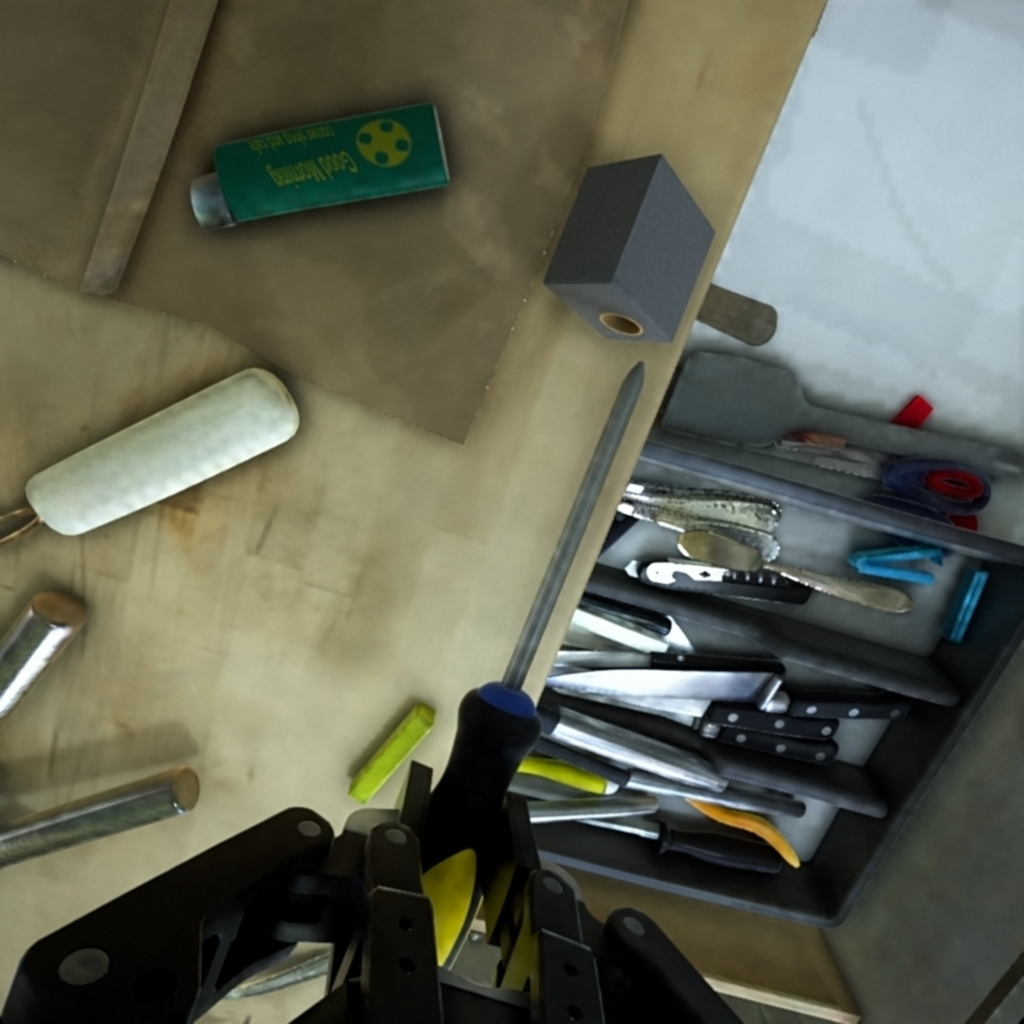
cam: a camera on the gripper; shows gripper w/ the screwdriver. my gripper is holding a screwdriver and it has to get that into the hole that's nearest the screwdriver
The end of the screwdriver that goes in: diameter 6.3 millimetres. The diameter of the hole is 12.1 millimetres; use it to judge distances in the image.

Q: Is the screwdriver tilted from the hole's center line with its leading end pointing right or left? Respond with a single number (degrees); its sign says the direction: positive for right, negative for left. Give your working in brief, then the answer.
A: Leading end at (642, 361)
50 mm back along its center line: (578, 521)
If it were straight, that would be at (579, 521)
The difference has a component of 1.0 px left
At about 3.46 px/mm, that's 1.0 / 3.46 = 0.3 mm
Its rear end leans asin(0.3 / 50) = 0° that way
Final answer: 0
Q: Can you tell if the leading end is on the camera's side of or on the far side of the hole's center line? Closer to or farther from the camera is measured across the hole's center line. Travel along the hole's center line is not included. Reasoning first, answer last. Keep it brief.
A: Leading end at (642, 361), hole at (621, 324)
Gap along the axis ≈ 10.0 mm
Pushed straight in, it lands at (654, 329)
Its miss has a component of 6.5 px towards the camera
Scale that way ≈ 1.25 px/mm
Offset = 6.5 / 1.25 = 5.2 mm
Final answer: Camera's side
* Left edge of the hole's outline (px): (602, 317)
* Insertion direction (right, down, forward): [0.37, -0.93, 0.01]
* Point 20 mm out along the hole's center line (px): (596, 386)
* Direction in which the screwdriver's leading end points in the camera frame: [0.37, -0.93, 0.01]
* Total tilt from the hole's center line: 0°
